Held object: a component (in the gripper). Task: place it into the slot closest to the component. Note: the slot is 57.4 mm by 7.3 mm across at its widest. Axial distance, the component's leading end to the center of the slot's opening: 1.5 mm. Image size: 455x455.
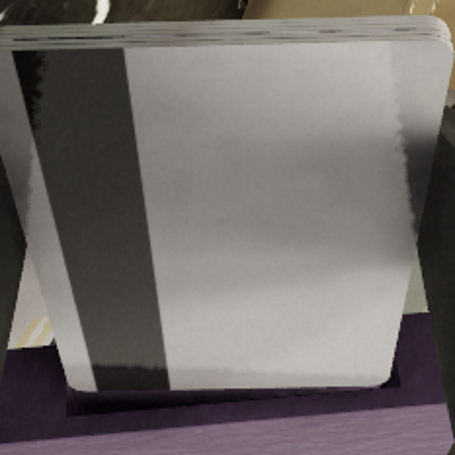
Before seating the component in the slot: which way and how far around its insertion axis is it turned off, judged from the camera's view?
clockwise 4°
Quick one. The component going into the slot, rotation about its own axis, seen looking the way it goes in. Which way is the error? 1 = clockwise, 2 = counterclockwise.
1
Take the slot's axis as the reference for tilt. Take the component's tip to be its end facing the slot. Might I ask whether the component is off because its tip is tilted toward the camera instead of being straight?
Yes
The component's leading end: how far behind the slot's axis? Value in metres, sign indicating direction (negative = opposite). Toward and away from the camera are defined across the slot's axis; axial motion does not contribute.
0.000
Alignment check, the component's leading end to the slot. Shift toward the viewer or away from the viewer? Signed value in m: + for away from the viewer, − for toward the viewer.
0.000
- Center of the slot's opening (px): (232, 380)
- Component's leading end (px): (229, 377)
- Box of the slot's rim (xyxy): [66, 344, 401, 417]
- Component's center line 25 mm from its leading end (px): (225, 304)
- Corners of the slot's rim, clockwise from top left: (66, 373), (393, 344), (401, 386), (66, 417)
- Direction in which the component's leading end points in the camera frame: [0.03, 0.71, 0.71]
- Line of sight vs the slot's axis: 18°
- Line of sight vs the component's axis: 25°
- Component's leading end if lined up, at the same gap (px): (232, 377)
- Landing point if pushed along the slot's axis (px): (229, 380)
